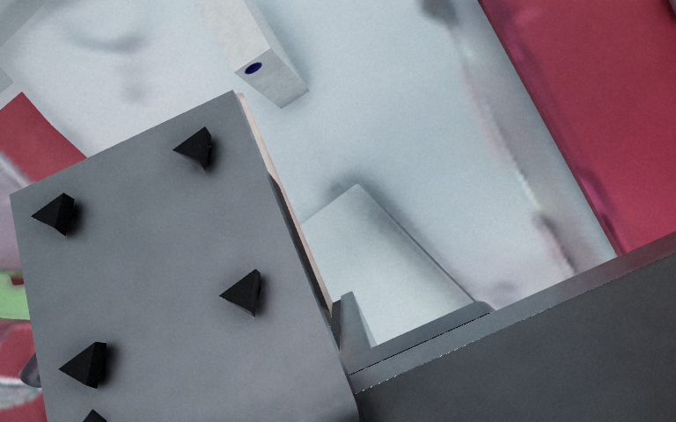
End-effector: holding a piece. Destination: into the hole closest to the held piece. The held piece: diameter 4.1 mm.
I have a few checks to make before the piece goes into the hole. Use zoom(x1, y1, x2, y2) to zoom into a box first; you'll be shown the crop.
zoom(150, 20, 290, 160)
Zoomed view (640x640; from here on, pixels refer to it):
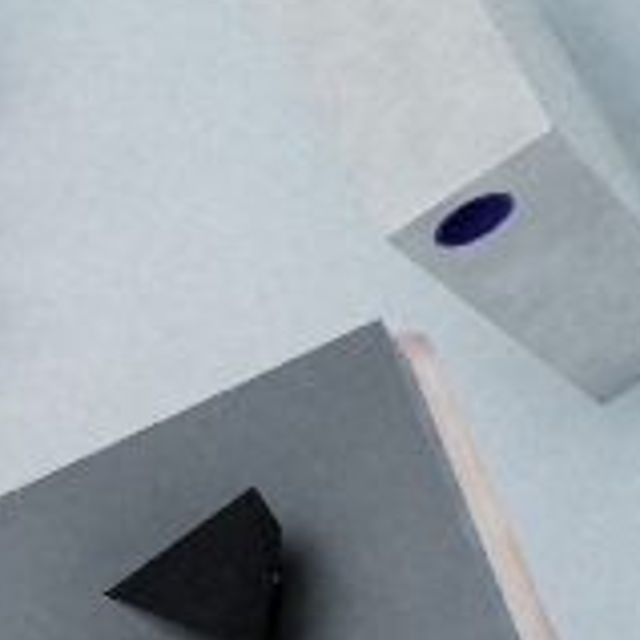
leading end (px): (400, 344)
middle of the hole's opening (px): (474, 220)
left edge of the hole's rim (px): (441, 238)
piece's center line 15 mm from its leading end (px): (475, 523)
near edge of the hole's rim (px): (467, 205)
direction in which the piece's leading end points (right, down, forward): [-0.40, -0.89, 0.21]
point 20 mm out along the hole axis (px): (604, 449)
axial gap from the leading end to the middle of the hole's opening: 7 mm
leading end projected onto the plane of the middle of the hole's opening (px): (357, 269)
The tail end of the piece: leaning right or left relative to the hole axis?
left
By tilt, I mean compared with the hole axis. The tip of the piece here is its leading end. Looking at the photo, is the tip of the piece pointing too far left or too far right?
It's pointing too far right.
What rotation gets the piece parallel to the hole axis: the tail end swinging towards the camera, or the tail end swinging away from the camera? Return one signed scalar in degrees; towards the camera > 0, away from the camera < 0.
-6
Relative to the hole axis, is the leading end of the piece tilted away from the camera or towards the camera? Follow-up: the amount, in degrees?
6° away
